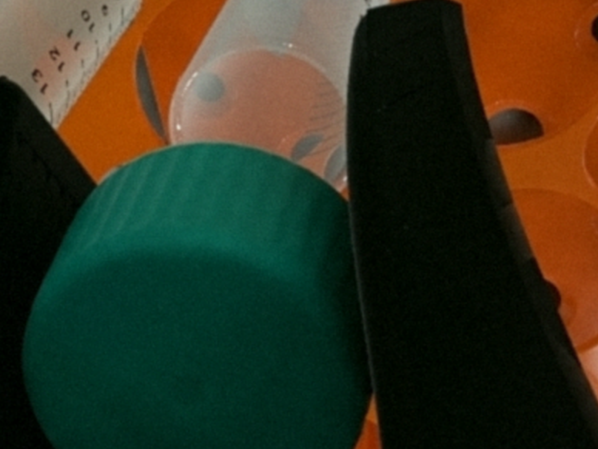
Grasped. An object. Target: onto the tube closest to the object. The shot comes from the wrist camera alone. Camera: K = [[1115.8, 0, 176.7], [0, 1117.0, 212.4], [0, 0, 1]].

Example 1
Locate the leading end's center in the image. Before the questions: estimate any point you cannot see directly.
[222, 293]
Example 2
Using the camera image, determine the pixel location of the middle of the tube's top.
[264, 131]
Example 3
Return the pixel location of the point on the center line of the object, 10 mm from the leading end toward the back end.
[191, 380]
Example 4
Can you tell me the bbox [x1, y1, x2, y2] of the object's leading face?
[64, 139, 390, 430]
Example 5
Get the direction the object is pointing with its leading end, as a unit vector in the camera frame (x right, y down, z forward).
[0.21, -0.43, 0.88]
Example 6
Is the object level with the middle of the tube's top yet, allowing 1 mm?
No
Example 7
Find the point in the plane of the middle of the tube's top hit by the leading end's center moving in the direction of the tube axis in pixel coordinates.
[275, 135]
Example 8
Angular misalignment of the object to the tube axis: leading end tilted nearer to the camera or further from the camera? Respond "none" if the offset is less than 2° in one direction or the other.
Further
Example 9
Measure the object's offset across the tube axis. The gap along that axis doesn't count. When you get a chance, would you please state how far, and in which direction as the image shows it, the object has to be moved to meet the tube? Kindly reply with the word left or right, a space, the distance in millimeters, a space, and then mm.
left 1 mm
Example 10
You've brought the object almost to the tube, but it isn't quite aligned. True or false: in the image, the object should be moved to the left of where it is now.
True
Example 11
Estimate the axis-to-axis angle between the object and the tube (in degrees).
3.8°
